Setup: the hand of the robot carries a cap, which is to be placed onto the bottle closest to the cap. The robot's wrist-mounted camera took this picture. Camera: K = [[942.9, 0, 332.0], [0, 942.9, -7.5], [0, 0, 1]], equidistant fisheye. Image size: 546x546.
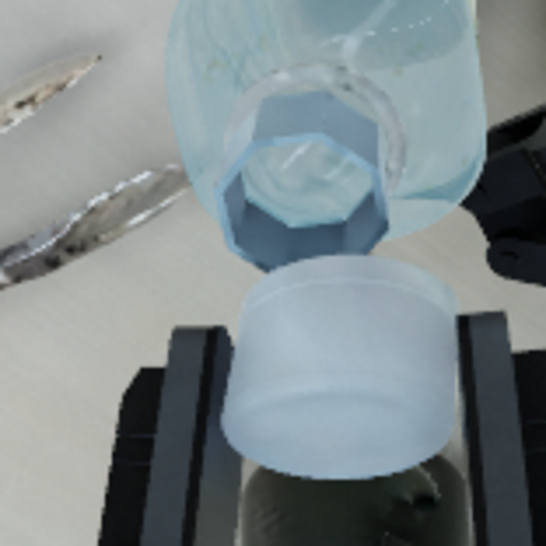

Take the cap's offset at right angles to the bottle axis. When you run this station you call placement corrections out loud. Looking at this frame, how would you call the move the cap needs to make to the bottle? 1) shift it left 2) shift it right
1
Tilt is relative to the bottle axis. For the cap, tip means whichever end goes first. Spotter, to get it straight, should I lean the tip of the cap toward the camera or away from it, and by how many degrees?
Away from the camera, 22°
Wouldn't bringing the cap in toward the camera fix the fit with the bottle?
Yes
